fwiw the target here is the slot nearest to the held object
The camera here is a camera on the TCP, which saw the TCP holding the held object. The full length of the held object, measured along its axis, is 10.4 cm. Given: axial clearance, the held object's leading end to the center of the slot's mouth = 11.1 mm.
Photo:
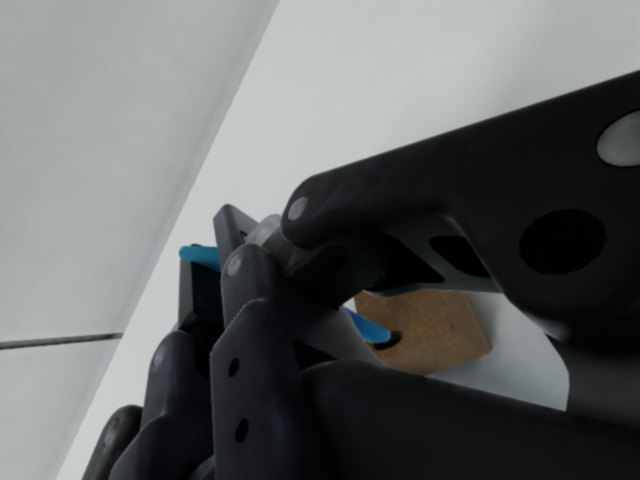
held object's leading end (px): (386, 339)
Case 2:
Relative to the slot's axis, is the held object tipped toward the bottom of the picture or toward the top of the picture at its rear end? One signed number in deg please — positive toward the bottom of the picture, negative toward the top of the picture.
0
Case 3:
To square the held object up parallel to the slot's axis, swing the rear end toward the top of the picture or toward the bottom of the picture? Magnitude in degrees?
0°
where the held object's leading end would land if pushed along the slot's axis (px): (397, 345)
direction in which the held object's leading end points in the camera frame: [0.64, 0.43, 0.64]
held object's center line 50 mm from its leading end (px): (315, 305)
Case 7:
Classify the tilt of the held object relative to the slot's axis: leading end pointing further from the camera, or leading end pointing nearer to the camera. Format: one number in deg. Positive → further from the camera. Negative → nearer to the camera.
0
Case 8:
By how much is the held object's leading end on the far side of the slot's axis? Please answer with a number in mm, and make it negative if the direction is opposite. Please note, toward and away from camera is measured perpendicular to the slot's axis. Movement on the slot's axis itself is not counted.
-6
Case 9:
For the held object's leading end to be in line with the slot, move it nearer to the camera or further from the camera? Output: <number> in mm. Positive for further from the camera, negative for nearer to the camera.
6
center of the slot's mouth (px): (387, 340)
